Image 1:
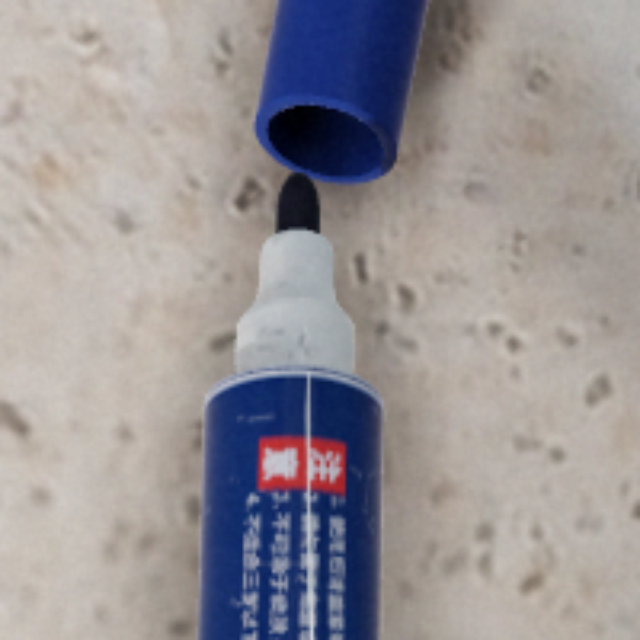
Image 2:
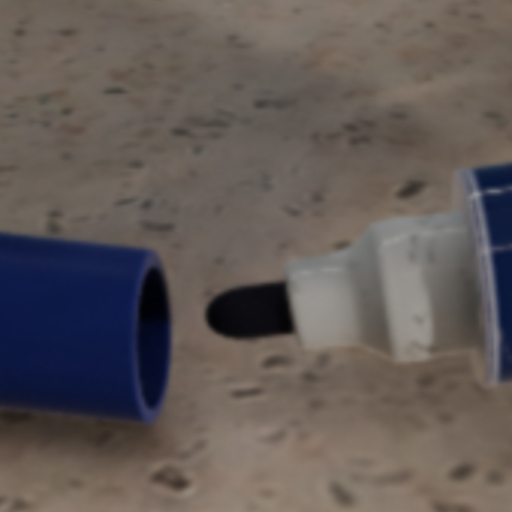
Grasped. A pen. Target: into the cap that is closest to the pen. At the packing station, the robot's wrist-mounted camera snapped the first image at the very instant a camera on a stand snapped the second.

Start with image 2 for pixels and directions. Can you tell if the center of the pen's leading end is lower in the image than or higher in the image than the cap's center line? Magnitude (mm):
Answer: 2.3 mm higher

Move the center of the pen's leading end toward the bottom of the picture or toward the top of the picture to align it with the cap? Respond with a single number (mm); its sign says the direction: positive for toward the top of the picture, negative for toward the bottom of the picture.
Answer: -2.3

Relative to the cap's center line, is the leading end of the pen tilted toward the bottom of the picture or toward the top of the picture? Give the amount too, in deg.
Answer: 13 deg down

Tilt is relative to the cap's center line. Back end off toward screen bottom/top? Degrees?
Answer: Toward screen top, 13°

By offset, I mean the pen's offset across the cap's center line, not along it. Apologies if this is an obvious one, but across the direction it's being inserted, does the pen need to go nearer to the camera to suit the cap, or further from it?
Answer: further
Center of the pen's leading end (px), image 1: (298, 175)
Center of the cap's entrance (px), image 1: (325, 144)
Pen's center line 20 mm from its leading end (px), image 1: (294, 371)
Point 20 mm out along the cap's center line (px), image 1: (286, 343)
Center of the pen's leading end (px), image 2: (205, 318)
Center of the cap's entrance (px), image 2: (153, 339)
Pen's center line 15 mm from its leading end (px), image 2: (372, 295)
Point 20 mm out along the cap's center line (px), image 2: (370, 362)
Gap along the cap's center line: 5.3 mm
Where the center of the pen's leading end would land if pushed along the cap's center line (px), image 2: (144, 312)
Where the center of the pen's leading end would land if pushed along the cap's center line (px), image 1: (309, 118)
